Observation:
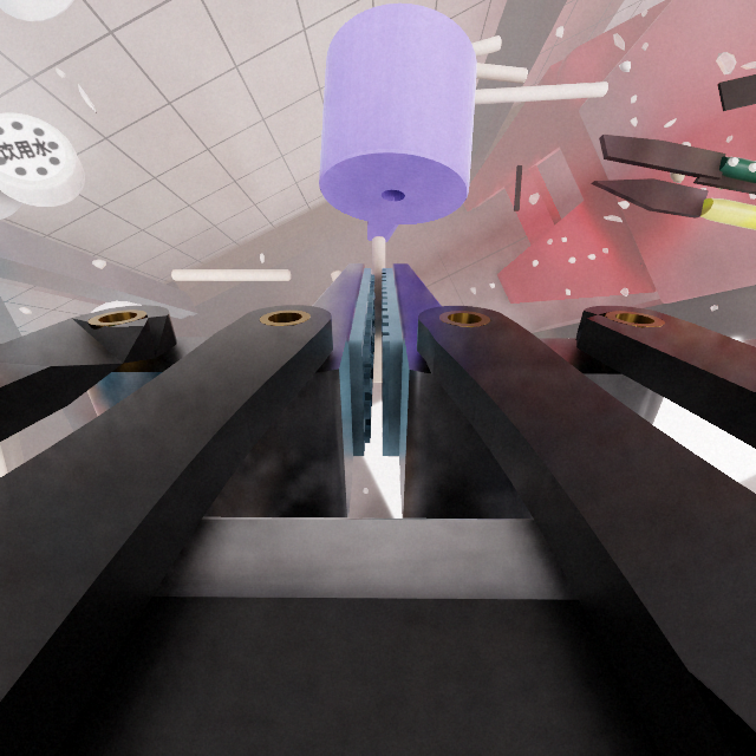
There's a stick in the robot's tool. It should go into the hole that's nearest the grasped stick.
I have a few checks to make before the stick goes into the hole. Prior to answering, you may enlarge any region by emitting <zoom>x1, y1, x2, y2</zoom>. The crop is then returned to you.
<zoom>300, 160, 520, 380</zoom>
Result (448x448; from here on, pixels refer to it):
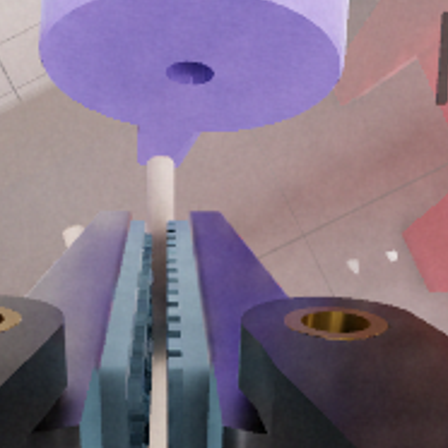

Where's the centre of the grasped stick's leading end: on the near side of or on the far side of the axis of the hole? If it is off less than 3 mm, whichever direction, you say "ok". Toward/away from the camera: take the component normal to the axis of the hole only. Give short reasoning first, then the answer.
Leading end at (160, 159), hole at (189, 73)
Gap along the axis ≈ 8.7 mm
Pushed straight in, it lands at (164, 103)
Its miss has a component of 31.8 px to the far side
Scale that way ≈ 3.06 px/mm
Offset = 31.8 / 3.06 = 10.4 mm
Answer: Far side

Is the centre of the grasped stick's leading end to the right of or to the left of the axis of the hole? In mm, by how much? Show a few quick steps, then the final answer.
Leading end at (160, 159), hole at (189, 73)
Gap along the axis ≈ 8.7 mm
Pushed straight in, it lands at (164, 103)
Its miss has a component of 23.7 px left
Scale that way ≈ 6.72 px/mm
Offset = 23.7 / 6.72 = 3.5 mm
Answer: Left, 3.5 mm

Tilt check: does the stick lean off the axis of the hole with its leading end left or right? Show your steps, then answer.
Leading end at (160, 159)
30 mm back along its center line: (160, 350)
If it were straight, that would be at (149, 350)
The difference has a component of 11.1 px right
At about 6.4 px/mm, that's 11.1 / 6.4 = 1.7 mm
Its rear end leans asin(1.7 / 30) = 3° that way, so its leading end points left
Answer: Left

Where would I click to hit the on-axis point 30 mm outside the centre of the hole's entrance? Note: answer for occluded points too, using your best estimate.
(176, 284)
